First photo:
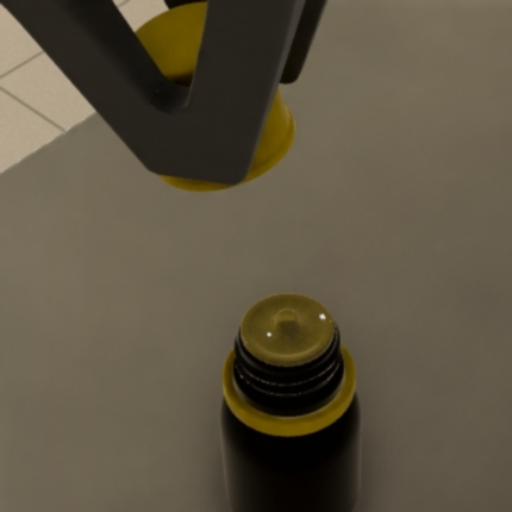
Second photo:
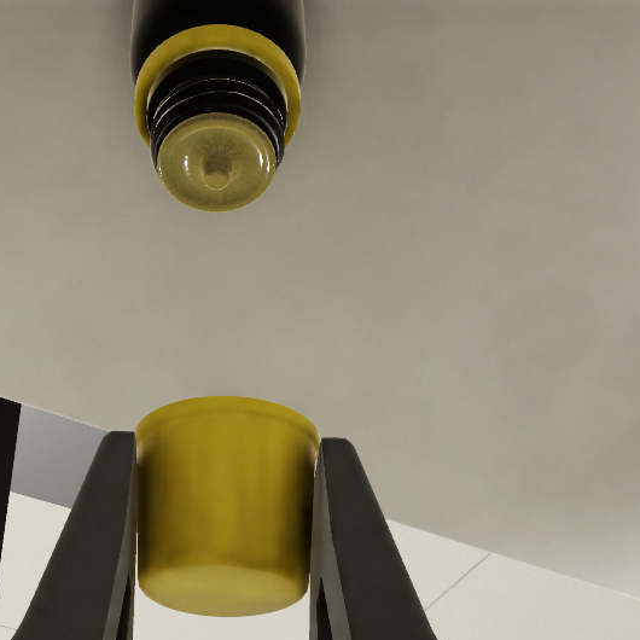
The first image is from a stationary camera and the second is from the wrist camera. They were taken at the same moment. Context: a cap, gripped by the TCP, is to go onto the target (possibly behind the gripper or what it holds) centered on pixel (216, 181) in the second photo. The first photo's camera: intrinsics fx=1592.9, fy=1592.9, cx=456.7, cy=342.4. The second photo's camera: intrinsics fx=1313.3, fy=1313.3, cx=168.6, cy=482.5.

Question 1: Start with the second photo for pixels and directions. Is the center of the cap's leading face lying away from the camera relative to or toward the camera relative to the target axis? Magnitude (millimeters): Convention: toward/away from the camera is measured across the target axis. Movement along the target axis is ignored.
8 mm away
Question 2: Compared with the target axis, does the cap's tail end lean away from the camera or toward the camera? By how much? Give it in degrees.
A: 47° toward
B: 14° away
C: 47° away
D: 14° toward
B
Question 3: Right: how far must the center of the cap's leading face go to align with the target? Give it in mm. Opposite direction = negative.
-1
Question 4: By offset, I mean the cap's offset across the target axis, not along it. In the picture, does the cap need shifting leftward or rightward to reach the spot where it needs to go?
It needs shifting leftward.
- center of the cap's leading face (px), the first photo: (224, 144)
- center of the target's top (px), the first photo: (286, 315)
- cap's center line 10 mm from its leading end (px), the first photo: (205, 89)
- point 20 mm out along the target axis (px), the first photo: (283, 229)
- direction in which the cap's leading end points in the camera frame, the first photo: [0.18, 0.70, 0.69]
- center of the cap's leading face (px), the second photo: (226, 438)
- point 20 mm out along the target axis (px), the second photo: (215, 287)
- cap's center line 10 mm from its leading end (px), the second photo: (224, 517)
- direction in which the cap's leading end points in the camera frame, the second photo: [0.04, -0.91, 0.41]
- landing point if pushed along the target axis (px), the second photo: (227, 229)
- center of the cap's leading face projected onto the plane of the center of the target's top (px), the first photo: (236, 311)
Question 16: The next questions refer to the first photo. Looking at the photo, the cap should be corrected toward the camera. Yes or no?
Yes
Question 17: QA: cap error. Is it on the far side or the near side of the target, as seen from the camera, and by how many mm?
Far side, 1 mm
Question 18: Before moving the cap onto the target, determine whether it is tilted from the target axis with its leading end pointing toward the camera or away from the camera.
toward
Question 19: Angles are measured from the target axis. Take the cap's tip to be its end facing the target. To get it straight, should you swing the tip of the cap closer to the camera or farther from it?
farther
